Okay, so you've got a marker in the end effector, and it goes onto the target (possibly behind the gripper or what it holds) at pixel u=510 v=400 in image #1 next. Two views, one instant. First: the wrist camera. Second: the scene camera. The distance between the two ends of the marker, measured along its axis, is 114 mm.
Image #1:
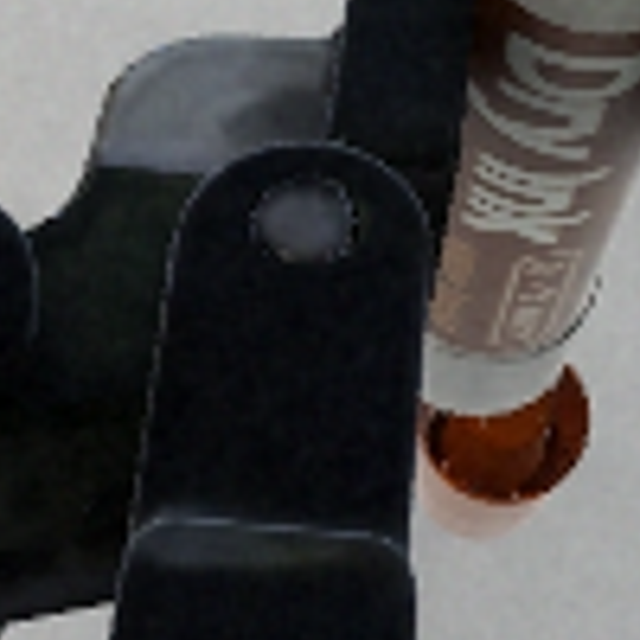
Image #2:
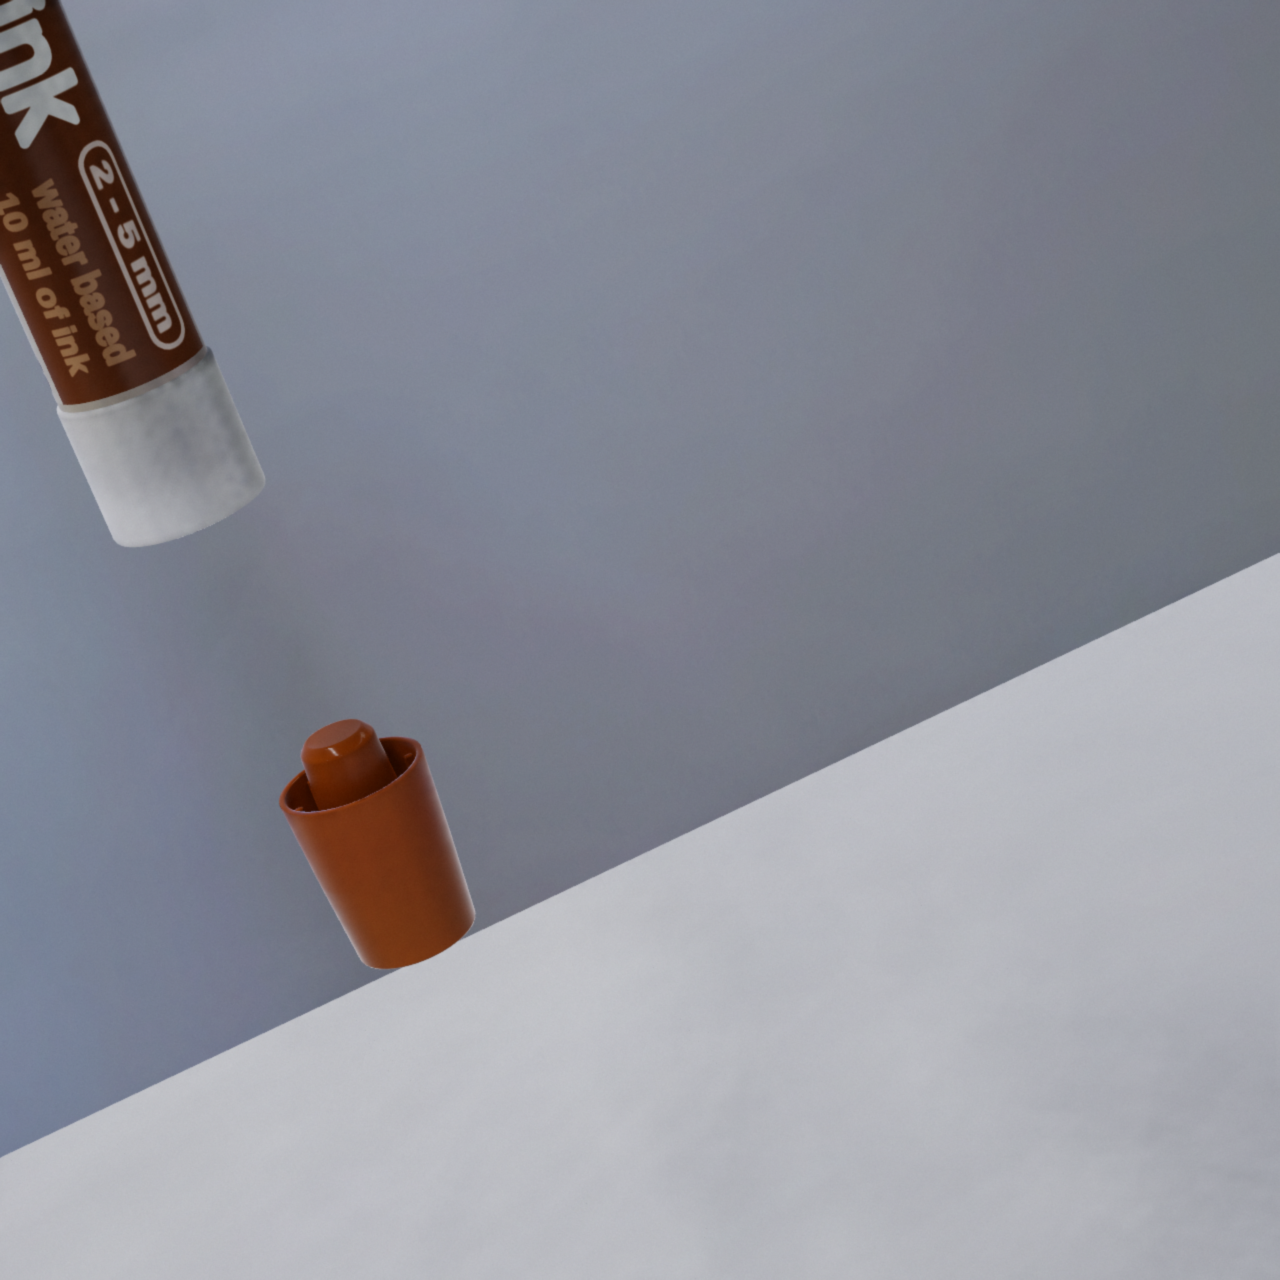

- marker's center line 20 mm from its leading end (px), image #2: (119, 345)
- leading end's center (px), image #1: (476, 316)

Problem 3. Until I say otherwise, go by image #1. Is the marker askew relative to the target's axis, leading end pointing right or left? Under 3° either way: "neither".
neither
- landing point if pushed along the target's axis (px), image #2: (300, 764)
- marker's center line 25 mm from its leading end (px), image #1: (505, 220)
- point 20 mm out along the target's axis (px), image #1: (534, 339)
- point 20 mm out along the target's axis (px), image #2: (269, 583)
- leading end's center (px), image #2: (190, 510)

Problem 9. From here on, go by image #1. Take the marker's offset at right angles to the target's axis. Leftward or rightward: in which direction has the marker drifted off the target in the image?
Leftward

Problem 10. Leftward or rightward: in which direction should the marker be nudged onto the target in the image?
Rightward

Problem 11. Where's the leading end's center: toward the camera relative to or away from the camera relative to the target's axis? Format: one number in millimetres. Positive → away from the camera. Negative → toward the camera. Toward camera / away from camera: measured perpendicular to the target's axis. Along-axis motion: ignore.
-4.1

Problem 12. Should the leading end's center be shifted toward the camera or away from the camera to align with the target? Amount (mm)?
4.1 mm away
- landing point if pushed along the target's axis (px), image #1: (443, 419)
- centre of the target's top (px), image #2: (333, 733)

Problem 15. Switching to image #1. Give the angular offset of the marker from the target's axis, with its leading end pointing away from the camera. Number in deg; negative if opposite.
1

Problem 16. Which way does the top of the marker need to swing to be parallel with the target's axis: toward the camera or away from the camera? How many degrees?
1° away

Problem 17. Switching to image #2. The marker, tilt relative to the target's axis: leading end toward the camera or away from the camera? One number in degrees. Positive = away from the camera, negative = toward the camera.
1
